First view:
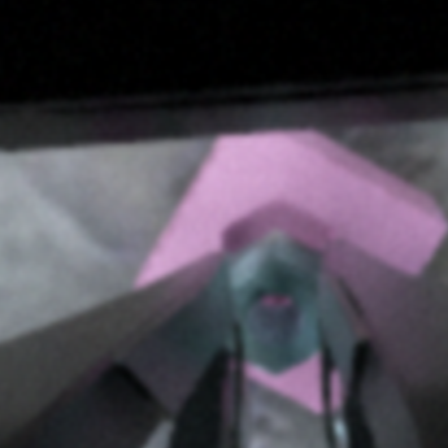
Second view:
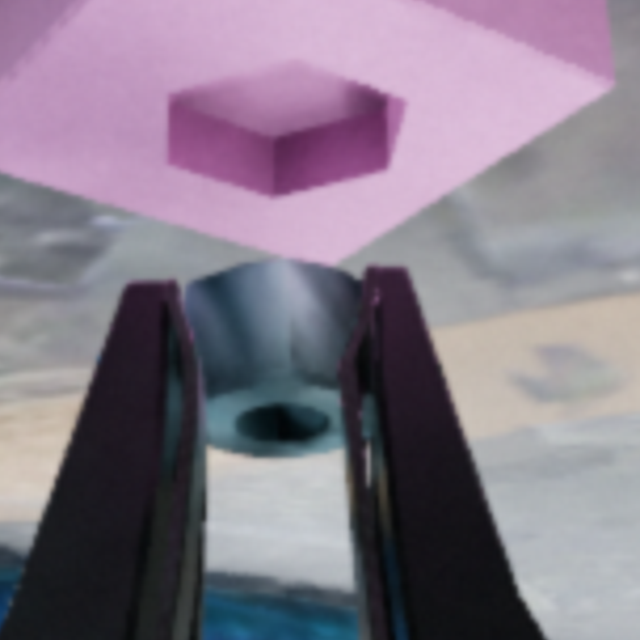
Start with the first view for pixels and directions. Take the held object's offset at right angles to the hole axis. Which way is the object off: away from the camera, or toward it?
toward

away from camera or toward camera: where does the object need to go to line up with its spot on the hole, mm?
away from camera, 3.2 mm

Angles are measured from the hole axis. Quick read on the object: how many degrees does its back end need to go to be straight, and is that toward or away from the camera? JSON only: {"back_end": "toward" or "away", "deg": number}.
{"back_end": "toward", "deg": 2.6}

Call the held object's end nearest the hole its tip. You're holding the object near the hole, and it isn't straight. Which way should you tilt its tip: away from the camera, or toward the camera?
away

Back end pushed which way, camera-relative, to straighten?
Toward the camera.
